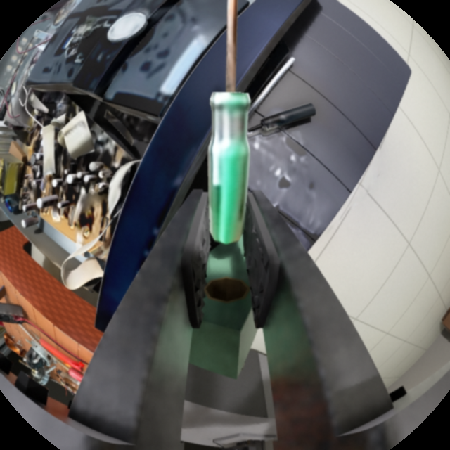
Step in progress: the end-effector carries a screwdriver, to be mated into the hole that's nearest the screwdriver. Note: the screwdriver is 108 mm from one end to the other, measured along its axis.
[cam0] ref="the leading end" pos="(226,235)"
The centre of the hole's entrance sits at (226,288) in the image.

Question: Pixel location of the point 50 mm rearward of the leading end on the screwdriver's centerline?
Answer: (230,107)

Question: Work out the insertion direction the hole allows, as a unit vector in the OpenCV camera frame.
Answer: [0.00, 0.97, 0.26]

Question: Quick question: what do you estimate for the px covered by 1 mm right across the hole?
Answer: 2.2

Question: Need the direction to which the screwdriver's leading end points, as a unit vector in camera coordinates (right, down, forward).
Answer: [-0.02, 0.77, 0.64]

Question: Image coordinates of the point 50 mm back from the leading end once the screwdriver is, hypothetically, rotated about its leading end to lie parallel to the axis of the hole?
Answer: (226,114)

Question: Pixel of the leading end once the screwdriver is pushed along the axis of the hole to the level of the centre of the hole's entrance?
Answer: (226,286)

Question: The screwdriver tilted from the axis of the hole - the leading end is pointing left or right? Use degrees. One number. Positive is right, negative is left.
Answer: -1

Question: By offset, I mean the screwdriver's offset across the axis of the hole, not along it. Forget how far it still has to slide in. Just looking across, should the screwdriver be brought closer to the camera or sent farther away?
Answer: closer

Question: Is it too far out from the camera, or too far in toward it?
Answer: Too far out from the camera, 2 mm.

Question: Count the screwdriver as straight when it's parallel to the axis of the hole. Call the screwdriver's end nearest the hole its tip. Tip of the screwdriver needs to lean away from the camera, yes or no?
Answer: No

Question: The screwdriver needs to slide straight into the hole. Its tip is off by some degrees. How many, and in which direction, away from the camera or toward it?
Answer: 25 degrees, away from the camera.
